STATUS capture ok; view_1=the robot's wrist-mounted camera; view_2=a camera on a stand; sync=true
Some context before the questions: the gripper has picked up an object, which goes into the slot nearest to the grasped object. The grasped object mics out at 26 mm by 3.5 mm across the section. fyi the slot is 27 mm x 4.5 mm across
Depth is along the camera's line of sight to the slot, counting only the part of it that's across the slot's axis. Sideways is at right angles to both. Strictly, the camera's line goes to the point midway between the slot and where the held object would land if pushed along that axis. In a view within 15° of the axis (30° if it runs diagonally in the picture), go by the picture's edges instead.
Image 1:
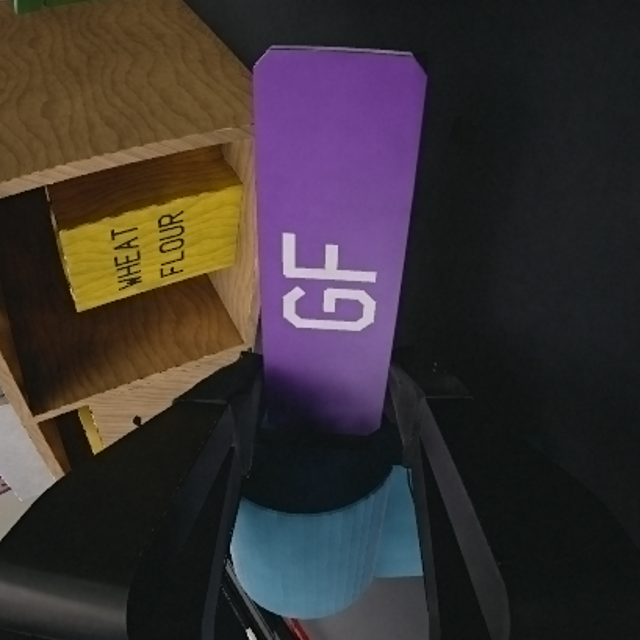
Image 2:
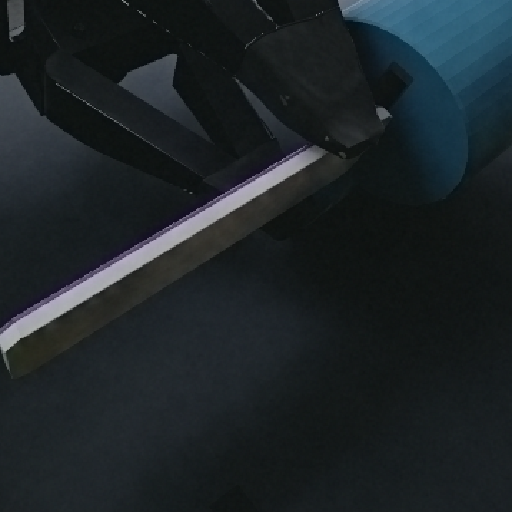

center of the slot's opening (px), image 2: (368, 114)
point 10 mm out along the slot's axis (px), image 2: (336, 136)
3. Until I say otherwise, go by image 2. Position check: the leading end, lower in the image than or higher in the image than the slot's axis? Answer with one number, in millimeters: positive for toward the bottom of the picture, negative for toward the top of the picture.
3.5
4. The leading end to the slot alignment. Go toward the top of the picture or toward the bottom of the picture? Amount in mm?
3.5 mm up
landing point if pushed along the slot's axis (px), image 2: (369, 135)
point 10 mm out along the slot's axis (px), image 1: (303, 408)
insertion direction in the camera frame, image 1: [-0.02, 0.77, 0.64]
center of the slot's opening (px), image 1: (303, 438)
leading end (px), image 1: (323, 428)
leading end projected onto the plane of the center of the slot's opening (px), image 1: (323, 431)
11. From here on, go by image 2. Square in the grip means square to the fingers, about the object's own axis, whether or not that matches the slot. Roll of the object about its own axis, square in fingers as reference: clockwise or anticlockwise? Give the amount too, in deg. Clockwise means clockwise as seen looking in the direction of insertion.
1 deg clockwise
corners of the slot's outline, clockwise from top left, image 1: (247, 428), (362, 434), (362, 449), (244, 442)
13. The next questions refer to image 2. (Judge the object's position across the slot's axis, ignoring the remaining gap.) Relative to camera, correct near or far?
Near
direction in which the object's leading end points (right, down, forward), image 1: [-0.04, 0.74, 0.67]
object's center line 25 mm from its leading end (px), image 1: (327, 347)
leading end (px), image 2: (365, 137)
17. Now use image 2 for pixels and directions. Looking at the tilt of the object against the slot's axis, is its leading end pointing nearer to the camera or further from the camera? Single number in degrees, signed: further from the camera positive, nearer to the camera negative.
-1
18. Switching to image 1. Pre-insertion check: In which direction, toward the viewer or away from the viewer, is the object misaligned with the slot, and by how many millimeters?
Away from the viewer, 2.5 mm
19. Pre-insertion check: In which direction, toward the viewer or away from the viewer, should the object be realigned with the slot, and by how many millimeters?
Toward the viewer, 2.5 mm
